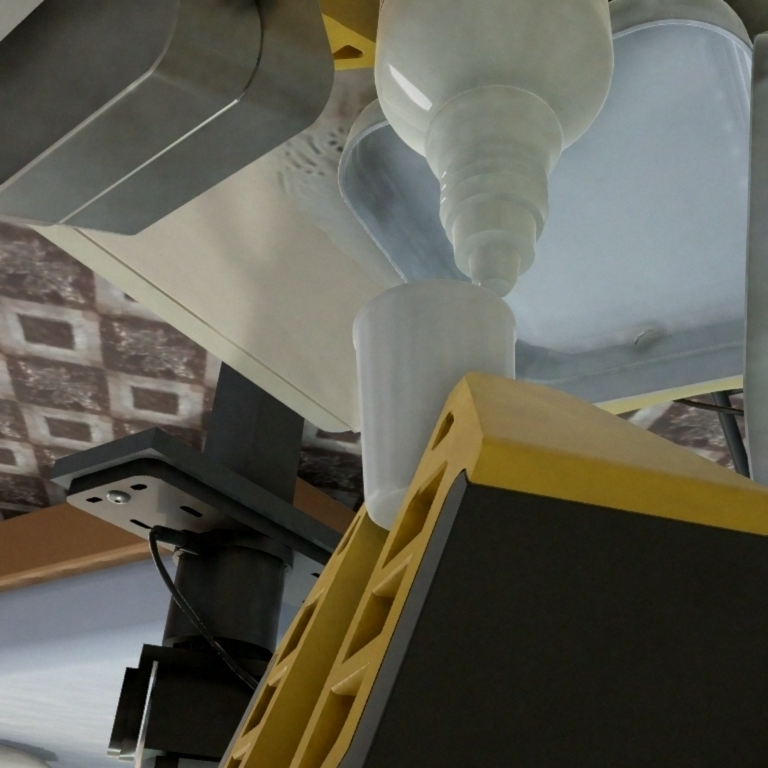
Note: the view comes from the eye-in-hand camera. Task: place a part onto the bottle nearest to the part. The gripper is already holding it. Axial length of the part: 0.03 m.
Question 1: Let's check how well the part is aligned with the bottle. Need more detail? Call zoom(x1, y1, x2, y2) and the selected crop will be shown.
zoom(300, 220, 530, 450)
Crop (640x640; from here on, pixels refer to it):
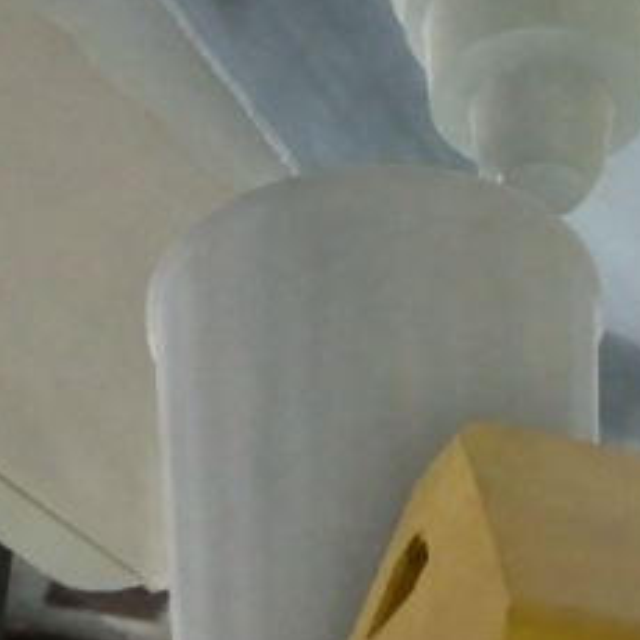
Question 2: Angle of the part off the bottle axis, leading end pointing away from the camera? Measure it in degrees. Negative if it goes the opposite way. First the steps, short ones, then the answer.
Leading end at (373, 302)
10 mm back along its center line: (379, 458)
If it were straight, that would be at (366, 458)
The difference has a component of 0.9 px away from the camera
At about 10.17 px/mm, that's 0.9 / 10.17 = 0.1 mm
Its back end leans asin(0.1 / 10) = 1° that way, so its leading end points toward the camera
=> -1
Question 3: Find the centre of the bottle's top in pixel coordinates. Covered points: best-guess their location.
(541, 191)
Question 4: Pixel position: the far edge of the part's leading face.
(376, 424)
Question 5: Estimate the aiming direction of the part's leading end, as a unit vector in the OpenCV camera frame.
[0.00, -0.85, 0.53]
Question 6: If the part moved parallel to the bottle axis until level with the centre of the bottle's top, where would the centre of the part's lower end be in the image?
(379, 184)
